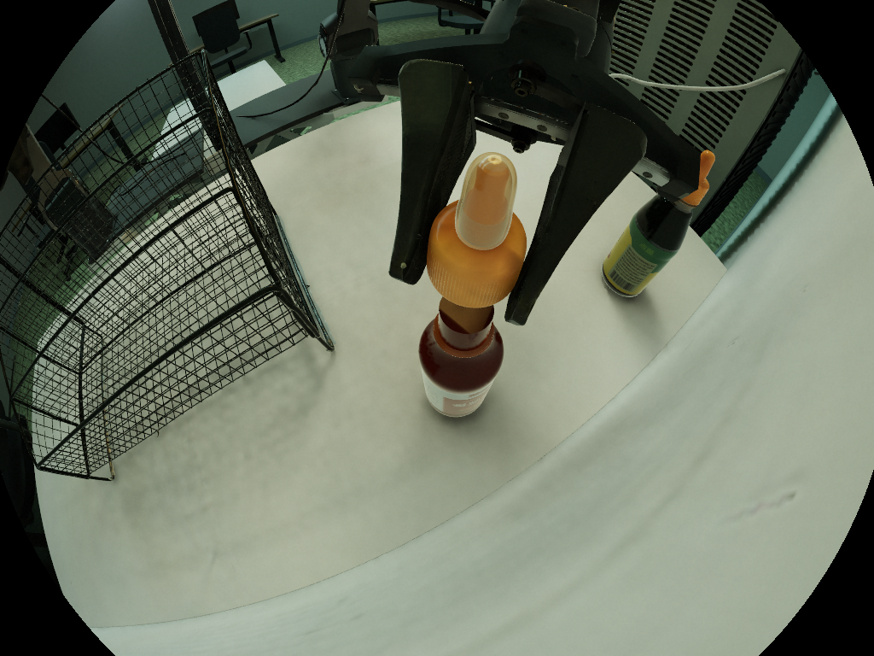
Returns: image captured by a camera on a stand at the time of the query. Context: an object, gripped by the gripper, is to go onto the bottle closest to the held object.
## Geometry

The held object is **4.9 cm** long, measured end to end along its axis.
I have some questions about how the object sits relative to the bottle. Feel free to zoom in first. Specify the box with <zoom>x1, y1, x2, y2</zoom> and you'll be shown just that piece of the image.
<zoom>270, 130, 570, 430</zoom>
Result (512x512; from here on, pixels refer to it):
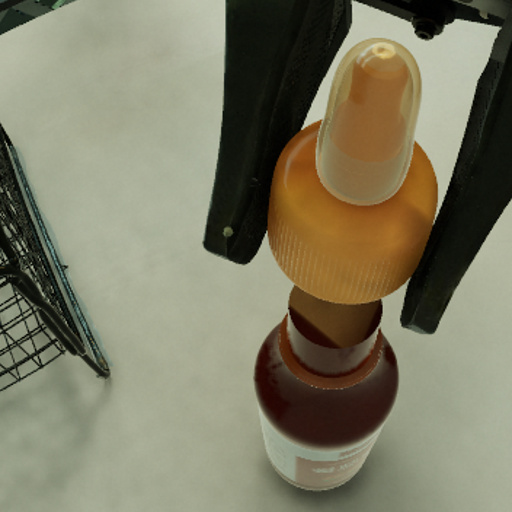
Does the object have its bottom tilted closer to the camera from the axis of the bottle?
No
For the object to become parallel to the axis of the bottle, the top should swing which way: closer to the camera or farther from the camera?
Farther
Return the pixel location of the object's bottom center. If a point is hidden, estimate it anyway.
(346, 230)
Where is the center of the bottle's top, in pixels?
(335, 305)
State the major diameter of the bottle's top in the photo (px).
95
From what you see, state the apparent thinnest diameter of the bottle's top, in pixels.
83
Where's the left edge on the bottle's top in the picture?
(288, 298)
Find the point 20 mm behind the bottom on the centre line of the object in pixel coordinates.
(358, 178)
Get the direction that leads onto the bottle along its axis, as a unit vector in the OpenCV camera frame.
[0.01, 0.42, 0.91]
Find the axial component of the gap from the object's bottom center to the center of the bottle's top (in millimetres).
32.5
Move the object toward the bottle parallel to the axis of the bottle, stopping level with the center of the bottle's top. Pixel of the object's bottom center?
(335, 305)
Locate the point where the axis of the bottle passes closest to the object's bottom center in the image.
(346, 230)
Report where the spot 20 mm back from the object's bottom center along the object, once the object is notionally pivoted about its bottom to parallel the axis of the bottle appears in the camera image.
(355, 164)
